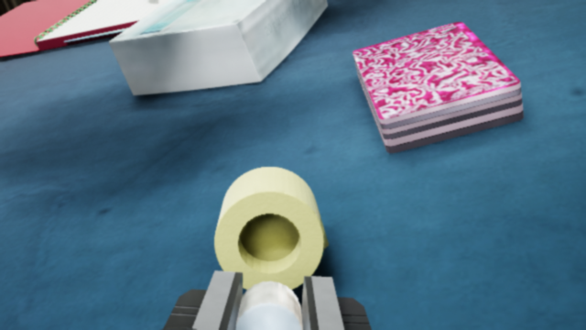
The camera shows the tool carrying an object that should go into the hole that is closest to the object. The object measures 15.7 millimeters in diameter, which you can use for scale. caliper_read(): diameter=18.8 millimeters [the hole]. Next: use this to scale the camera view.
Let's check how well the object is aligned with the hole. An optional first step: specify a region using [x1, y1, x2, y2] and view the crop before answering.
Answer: [170, 130, 370, 330]
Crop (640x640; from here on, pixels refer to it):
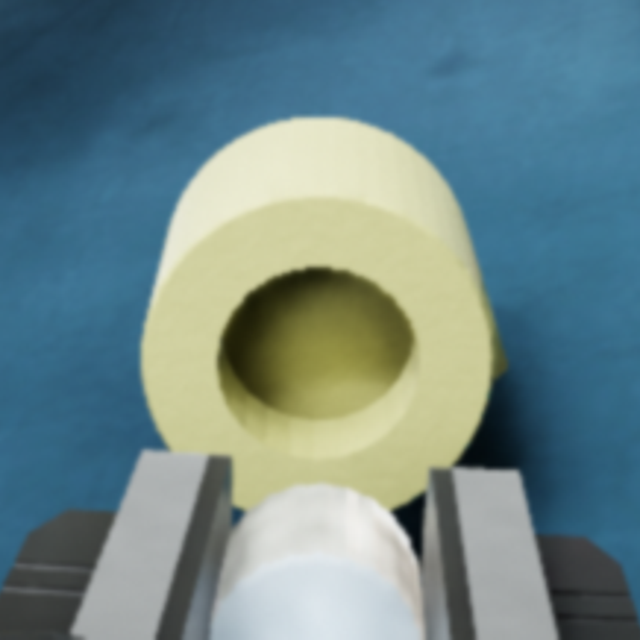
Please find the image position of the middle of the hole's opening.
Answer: [318, 364]
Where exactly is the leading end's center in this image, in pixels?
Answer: [317, 581]
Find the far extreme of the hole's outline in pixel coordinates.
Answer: [318, 459]
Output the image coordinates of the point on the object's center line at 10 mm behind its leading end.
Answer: [315, 627]
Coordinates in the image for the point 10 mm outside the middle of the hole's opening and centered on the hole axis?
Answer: [318, 403]
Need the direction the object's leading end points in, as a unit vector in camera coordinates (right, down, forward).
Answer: [-0.02, -0.11, 0.99]
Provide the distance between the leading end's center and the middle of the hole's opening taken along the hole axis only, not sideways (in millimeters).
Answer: 34.0 mm
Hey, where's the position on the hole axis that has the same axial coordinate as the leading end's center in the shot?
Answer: [318, 516]
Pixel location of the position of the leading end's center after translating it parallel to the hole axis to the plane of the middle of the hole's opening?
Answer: [317, 419]
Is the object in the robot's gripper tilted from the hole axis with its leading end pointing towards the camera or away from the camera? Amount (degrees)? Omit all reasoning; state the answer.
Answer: Away, 6.9 deg
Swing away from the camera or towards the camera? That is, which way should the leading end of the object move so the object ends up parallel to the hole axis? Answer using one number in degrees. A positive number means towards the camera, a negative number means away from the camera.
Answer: 6.9
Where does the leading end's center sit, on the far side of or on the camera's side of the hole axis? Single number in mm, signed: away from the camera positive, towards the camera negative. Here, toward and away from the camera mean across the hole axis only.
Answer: 5.4
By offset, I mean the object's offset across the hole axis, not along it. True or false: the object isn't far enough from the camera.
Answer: False
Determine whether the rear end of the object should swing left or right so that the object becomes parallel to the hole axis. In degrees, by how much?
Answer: Right, 0.8 deg
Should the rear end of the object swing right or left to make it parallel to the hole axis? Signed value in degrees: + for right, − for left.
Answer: 0.8
